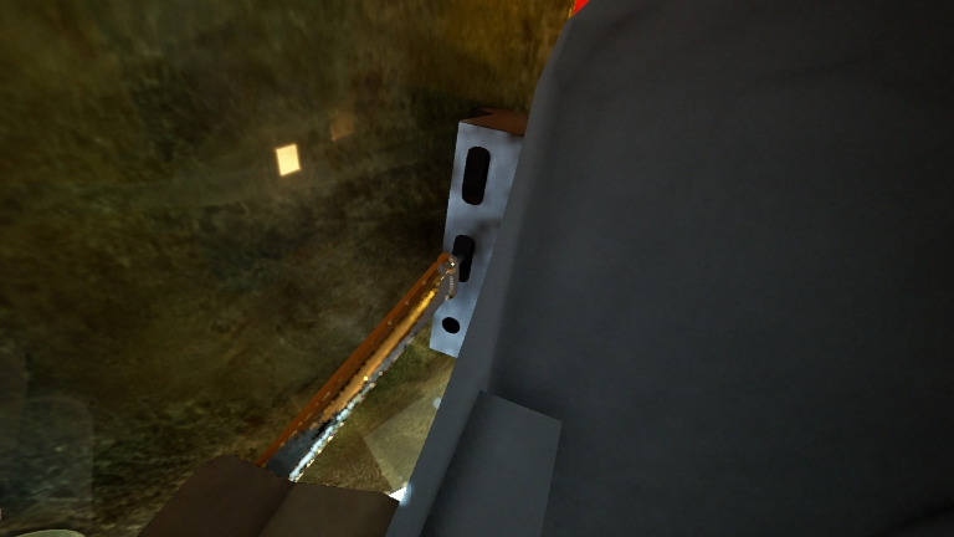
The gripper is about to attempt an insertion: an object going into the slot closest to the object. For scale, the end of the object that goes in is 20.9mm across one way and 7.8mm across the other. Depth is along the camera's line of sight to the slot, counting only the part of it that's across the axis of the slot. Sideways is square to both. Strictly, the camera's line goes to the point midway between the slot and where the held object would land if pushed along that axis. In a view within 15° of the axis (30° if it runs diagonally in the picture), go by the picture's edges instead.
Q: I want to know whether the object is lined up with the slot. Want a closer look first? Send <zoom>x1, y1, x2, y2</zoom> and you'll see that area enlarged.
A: <zoom>260, 170, 490, 400</zoom>
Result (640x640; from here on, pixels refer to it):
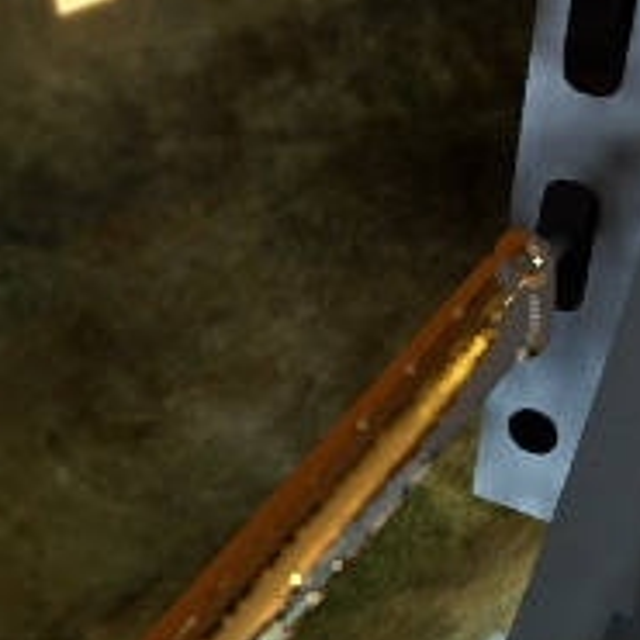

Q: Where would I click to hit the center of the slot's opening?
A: [563, 247]

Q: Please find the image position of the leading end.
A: [535, 280]

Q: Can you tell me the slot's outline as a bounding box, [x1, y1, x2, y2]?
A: [530, 178, 598, 311]

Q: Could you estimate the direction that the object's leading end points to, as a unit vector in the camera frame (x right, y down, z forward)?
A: [0.43, -0.55, 0.72]

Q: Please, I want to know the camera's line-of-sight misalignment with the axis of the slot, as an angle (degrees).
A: 31°

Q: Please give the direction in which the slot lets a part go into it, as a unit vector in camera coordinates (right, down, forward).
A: [0.30, -0.41, 0.86]

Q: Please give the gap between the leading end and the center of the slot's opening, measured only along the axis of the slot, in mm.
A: 12.5 mm

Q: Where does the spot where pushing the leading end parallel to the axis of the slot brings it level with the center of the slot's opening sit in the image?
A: [565, 246]

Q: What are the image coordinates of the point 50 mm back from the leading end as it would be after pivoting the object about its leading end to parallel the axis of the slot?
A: [355, 488]

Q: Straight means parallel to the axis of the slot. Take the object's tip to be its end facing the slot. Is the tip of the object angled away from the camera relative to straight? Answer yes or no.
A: no

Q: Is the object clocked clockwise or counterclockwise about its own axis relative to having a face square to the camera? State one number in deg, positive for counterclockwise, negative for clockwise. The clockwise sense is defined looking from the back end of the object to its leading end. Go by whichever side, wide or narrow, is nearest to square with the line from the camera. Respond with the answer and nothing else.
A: 30

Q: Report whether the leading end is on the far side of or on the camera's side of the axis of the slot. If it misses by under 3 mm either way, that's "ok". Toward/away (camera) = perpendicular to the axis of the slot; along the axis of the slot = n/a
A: ok

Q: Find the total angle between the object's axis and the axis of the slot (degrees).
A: 14°
